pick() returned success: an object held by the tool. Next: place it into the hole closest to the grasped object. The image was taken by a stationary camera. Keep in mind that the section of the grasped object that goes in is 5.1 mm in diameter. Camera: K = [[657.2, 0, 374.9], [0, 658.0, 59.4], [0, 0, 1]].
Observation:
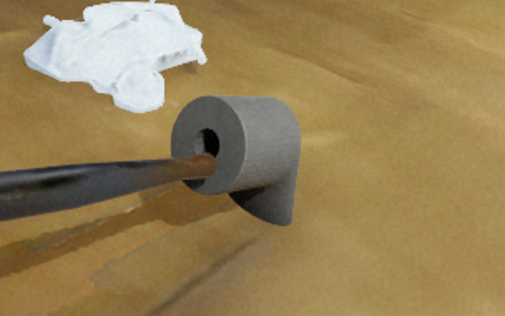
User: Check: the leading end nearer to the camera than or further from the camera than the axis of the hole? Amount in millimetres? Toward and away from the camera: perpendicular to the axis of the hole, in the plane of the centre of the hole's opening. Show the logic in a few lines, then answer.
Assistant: Leading end at (206, 165), hole at (206, 145)
Gap along the axis ≈ 2.8 mm
Pushed straight in, it lands at (216, 163)
Its miss has a component of 8.1 px nearer to the camera
Scale that way ≈ 3.72 px/mm
Offset = 8.1 / 3.72 = 2.2 mm
So: 2.2 mm nearer
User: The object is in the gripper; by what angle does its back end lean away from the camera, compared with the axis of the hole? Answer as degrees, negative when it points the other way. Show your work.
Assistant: If it were straight, the object would be seen about 42° from end-on
It's seen about 43° from end-on
Its back end leans 43 - 42 = 1° further from the camera, so its leading end points nearer to the camera
So: 1
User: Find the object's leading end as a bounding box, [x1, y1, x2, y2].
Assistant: [197, 152, 216, 177]
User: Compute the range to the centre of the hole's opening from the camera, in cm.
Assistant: 14.3 cm
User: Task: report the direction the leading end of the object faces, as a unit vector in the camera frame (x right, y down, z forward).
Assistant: [0.47, 0.04, 0.88]
